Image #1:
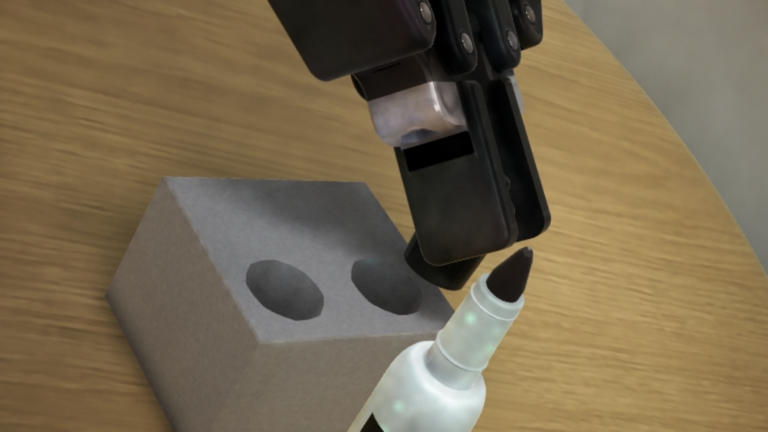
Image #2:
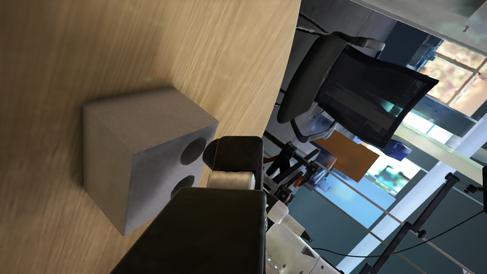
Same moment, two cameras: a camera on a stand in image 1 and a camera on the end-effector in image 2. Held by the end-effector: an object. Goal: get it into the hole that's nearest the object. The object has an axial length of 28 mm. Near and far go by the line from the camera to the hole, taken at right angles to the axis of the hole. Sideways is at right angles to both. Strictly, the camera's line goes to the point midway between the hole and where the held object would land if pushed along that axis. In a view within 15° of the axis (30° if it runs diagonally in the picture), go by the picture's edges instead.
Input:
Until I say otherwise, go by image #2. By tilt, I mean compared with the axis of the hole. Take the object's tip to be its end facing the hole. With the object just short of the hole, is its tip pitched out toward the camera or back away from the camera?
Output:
Back away from the camera
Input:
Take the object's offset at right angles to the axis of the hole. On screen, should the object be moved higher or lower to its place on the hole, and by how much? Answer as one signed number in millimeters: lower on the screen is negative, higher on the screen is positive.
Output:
-7.2 mm
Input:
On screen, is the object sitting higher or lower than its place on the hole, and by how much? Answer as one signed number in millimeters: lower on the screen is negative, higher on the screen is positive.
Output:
+7.2 mm
